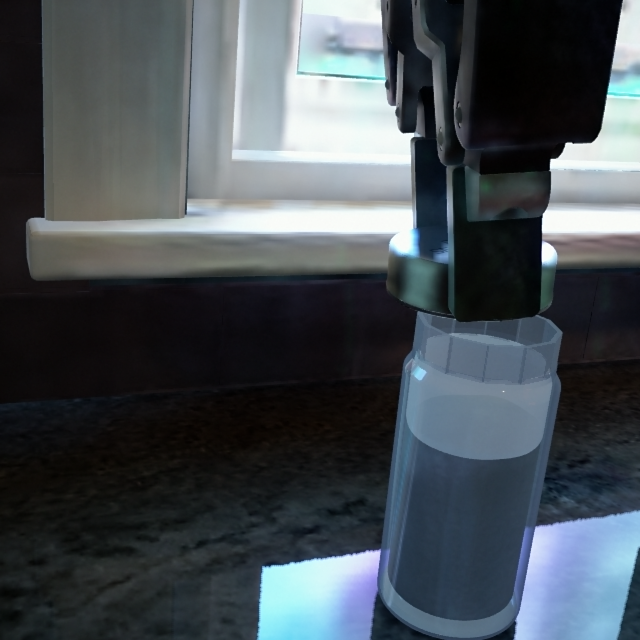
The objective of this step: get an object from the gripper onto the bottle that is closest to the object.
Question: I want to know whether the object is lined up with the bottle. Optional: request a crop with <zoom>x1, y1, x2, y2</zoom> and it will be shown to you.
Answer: <zoom>310, 200, 640, 530</zoom>
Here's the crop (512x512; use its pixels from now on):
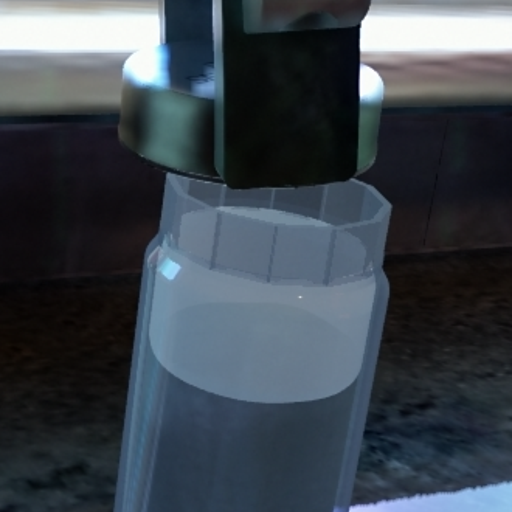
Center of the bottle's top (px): (277, 190)
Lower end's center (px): (245, 145)
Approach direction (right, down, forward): [-0.08, 0.94, 0.32]
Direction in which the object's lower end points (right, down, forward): [-0.03, 0.94, 0.35]
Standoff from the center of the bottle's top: 5.9 mm
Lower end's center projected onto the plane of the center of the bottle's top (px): (240, 177)
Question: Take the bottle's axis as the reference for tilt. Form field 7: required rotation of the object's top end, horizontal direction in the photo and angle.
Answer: Right, 3°
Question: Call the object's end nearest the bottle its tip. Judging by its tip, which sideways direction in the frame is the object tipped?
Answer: Right
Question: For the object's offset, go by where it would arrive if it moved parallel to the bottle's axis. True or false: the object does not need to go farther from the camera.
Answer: True
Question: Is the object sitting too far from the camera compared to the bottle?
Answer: Yes
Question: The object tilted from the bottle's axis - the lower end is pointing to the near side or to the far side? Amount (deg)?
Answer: Far side, 2°
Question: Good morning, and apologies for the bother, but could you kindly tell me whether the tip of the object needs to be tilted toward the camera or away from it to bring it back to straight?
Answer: Toward
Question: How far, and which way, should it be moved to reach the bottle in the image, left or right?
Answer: 6.7 mm right
